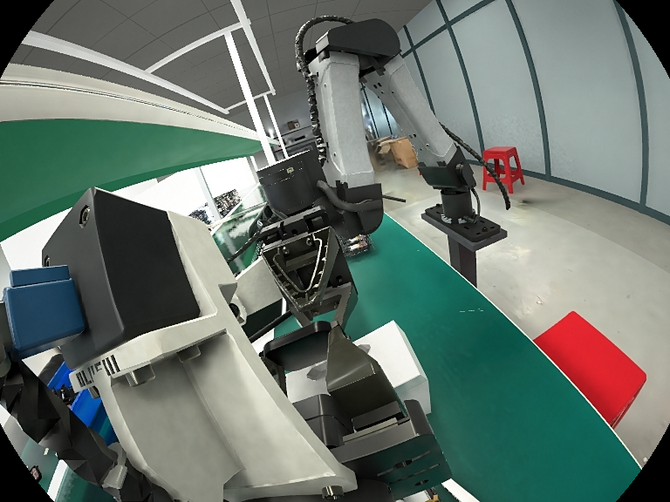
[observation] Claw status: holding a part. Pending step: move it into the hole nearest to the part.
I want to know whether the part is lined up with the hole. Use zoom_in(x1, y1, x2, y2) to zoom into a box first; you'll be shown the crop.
zoom_in(260, 280, 410, 430)
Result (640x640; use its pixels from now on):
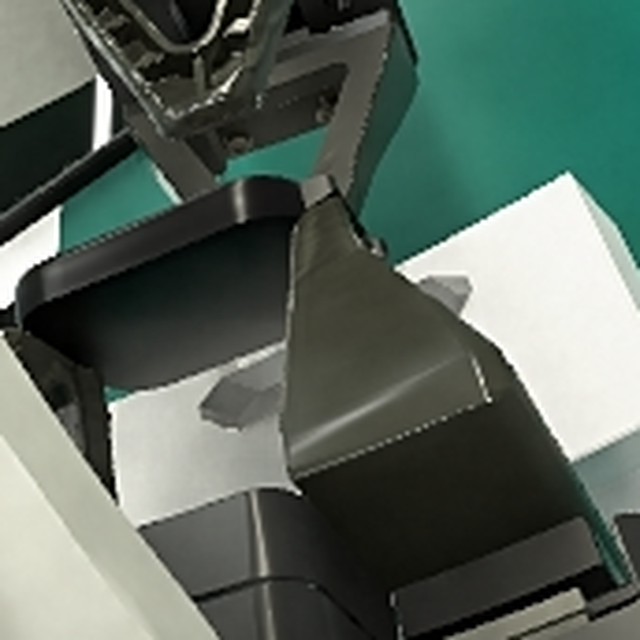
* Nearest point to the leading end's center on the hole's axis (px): [257, 325]

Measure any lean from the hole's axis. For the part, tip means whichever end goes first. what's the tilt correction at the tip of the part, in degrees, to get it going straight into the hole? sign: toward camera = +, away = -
+3°

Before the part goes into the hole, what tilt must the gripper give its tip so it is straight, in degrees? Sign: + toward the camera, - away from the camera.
+3°
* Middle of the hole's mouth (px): [330, 357]
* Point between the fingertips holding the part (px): [191, 278]
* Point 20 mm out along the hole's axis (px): [274, 332]
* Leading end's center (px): [247, 337]

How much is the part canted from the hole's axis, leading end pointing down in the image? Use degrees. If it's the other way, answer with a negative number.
8
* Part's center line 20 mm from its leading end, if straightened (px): [176, 306]
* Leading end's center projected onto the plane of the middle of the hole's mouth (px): [321, 368]
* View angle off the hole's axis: 30°
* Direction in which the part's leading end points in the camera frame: [0.36, 0.65, 0.67]
